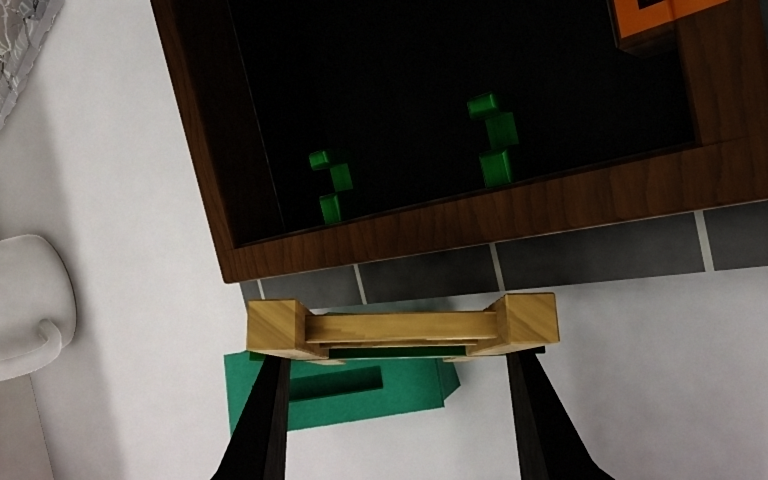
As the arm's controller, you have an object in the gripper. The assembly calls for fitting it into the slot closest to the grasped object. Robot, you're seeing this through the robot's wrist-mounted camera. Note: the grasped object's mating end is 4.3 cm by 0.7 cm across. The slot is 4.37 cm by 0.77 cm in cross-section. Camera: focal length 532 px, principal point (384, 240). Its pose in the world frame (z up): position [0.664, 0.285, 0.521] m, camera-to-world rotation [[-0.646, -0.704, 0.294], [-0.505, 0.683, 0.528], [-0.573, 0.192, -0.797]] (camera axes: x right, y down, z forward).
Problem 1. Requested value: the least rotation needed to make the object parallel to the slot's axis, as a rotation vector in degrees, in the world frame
[-2, -1, -1]
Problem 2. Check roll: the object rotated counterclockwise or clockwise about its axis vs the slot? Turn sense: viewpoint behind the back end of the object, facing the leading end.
Clockwise
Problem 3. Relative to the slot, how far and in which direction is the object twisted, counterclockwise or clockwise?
It's twisted 7° clockwise.
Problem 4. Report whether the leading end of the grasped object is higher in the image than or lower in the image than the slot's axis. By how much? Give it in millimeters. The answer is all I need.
12 mm higher
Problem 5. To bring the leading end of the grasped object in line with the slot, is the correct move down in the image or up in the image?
Down
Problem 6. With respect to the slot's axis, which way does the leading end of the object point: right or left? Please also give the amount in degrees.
0 degrees
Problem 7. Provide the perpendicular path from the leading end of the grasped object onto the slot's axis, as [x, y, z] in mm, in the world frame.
[7.8, 19.7, 18.6]
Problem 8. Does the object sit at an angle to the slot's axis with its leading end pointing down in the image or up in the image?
Down
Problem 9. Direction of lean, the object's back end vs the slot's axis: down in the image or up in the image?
Up
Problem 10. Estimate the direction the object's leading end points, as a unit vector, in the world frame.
[0.11, 0.68, -0.73]
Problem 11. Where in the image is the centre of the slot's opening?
(317, 386)
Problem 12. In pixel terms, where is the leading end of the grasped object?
(394, 351)
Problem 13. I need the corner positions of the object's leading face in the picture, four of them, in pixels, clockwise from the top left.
(322, 341), (464, 337), (466, 361), (322, 364)
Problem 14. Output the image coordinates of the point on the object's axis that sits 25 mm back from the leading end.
(395, 346)
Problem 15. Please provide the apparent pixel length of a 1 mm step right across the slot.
3.0
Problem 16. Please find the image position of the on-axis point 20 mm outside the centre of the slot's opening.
(308, 391)
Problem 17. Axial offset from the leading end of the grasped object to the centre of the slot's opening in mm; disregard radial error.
Hard to tell from nearly end-on: about 6 to 25 mm. A look from the side would help.
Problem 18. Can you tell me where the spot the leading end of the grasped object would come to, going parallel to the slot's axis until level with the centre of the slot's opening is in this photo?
(393, 351)
